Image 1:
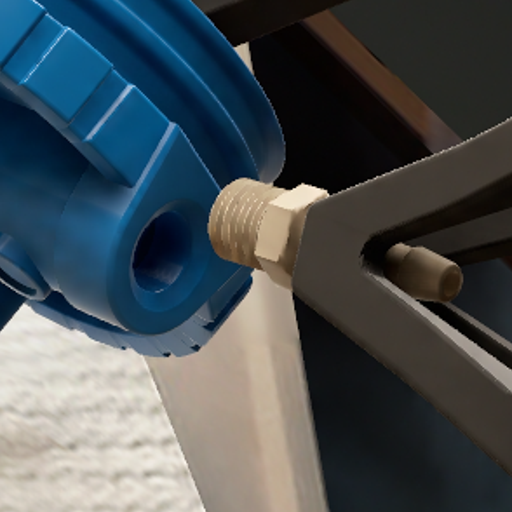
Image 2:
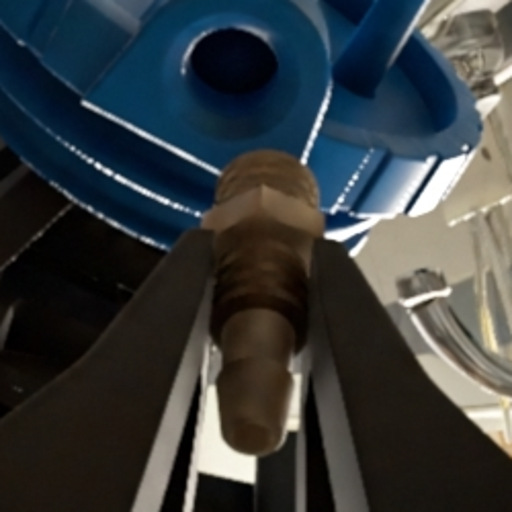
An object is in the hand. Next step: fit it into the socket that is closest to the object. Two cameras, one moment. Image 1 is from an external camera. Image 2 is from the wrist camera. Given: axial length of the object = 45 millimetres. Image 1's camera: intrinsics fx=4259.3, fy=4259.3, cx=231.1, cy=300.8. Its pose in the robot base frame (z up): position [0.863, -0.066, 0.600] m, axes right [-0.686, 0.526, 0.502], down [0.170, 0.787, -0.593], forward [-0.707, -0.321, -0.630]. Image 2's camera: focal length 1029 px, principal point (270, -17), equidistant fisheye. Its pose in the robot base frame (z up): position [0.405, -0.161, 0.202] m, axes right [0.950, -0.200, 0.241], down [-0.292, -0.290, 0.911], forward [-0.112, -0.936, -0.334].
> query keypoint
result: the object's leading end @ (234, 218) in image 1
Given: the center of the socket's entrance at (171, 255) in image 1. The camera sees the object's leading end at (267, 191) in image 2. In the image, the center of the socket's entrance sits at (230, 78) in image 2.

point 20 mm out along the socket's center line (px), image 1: (260, 291)
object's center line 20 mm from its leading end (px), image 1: (329, 247)
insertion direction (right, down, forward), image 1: [-0.72, -0.30, 0.63]
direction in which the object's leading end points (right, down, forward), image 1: [-0.74, -0.24, 0.63]
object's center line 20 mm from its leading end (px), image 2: (261, 284)
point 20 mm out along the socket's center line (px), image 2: (221, 140)
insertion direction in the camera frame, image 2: [0.02, -0.29, 0.96]
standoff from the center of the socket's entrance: 1.5 cm
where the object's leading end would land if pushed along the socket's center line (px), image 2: (269, 142)
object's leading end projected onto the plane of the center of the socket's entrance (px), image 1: (168, 192)
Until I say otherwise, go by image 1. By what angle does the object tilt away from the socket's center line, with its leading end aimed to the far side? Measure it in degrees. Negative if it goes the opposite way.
0.0
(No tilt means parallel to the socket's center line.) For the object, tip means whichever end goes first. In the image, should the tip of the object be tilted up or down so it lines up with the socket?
up
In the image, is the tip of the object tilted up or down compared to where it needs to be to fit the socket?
down
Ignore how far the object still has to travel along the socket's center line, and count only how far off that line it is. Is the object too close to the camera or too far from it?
Too close
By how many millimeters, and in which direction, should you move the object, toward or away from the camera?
6 mm away from the camera
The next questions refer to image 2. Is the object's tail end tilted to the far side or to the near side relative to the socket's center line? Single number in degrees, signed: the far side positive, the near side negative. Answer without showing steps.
3.8
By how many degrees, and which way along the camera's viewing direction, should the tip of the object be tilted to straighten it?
3.8° away from the camera
